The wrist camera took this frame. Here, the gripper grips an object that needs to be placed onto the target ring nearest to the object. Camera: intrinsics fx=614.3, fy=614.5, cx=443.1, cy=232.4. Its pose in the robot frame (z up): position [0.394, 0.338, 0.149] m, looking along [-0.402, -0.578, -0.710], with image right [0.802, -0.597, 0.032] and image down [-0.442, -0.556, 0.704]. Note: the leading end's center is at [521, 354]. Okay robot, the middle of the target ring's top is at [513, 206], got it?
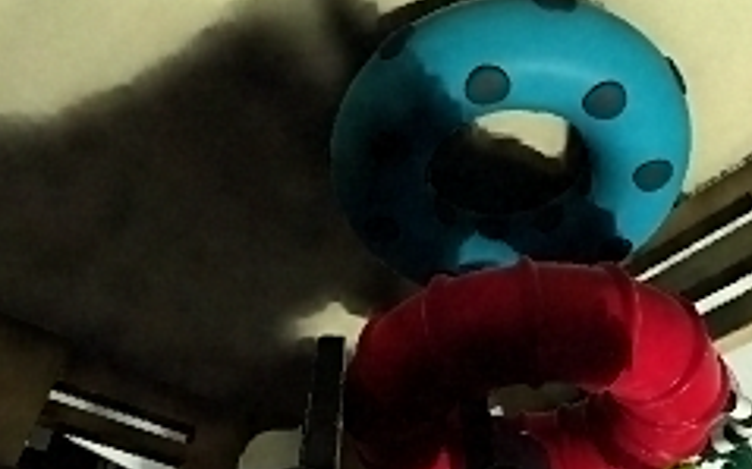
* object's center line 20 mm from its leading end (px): [530, 422]
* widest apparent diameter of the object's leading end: 301 px
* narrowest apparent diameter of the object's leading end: 168 px
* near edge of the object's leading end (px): [504, 254]
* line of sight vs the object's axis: 57°
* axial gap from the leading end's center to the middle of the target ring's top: 22.3 mm
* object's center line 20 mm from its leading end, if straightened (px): [531, 421]
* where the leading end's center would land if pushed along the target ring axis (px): [512, 291]
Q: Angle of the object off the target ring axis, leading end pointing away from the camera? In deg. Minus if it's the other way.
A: -1
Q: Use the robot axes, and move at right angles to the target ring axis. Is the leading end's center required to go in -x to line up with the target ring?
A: no
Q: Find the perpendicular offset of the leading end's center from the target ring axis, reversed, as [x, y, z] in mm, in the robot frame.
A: [18.6, 29.0, 0.0]
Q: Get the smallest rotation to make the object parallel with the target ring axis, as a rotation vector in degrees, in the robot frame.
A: [0, 1, 0]
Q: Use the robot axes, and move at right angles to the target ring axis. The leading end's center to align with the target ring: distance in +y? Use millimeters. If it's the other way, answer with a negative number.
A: 29.0
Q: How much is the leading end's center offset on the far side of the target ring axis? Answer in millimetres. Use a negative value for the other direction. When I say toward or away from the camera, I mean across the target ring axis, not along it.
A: 34.2
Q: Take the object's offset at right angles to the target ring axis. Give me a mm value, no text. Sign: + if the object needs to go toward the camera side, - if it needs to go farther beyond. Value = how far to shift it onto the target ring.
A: 34.2
